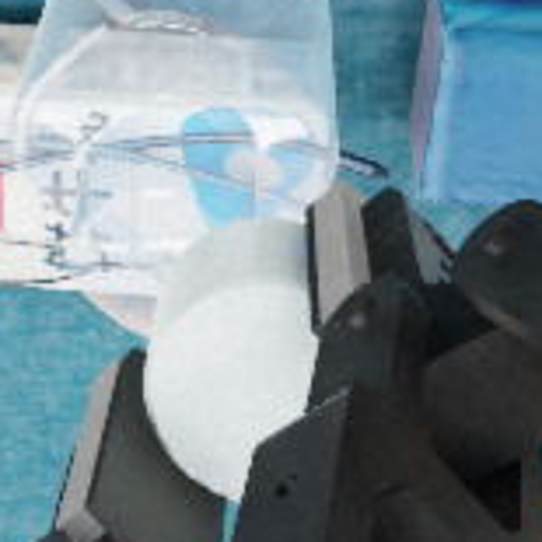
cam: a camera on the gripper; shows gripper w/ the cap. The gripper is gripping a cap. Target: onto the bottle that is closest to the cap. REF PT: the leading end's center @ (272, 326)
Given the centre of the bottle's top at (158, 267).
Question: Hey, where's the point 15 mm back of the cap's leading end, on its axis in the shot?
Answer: (270, 384)

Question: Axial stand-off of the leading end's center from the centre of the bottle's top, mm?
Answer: 6 mm

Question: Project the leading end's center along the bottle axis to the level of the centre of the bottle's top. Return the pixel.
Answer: (272, 299)

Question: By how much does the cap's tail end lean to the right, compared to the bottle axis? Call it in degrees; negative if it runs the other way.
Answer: -1

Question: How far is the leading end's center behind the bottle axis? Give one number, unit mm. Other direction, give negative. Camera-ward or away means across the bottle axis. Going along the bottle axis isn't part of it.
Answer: 4

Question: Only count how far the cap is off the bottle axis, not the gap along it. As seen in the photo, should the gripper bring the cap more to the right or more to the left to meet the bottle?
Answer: It should bring it more to the left.

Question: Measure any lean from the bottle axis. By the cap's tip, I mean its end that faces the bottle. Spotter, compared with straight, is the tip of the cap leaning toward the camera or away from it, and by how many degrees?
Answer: Away from the camera, 13°
